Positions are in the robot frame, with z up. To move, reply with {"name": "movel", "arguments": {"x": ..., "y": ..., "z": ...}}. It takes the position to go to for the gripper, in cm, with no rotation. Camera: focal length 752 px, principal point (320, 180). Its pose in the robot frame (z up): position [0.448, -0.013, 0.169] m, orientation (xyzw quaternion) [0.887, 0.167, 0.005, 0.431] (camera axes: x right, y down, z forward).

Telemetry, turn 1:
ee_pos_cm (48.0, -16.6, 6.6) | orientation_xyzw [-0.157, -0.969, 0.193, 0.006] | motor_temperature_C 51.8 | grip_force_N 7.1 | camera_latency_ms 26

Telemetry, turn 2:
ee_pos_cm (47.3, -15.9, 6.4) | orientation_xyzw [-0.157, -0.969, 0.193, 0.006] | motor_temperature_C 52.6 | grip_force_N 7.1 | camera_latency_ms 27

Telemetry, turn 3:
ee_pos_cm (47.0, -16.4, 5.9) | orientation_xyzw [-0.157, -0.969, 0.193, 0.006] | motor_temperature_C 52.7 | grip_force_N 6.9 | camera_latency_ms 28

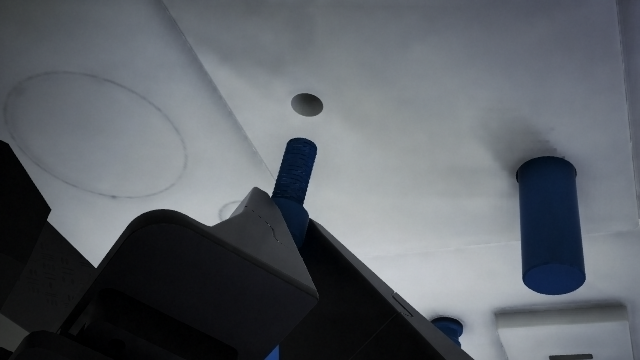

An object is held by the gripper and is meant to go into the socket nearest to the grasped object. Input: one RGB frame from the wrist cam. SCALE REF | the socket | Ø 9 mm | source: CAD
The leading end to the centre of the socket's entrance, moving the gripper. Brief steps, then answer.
Now at (47.0, -16.4, 5.9)
Move by (0.0, -0.5, -2.0)
x: 47.0 + 0.0 = 47.0
y: -16.4 - 0.5 = -16.9
z: 5.9 - 2.0 = 3.9
So: {"name": "movel", "arguments": {"x": 47.0, "y": -16.9, "z": 3.9}}
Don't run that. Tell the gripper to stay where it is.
{"name": "movel", "arguments": {"x": 47.0, "y": -16.4, "z": 5.9}}
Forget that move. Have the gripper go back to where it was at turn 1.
{"name": "movel", "arguments": {"x": 48.0, "y": -16.6, "z": 6.6}}
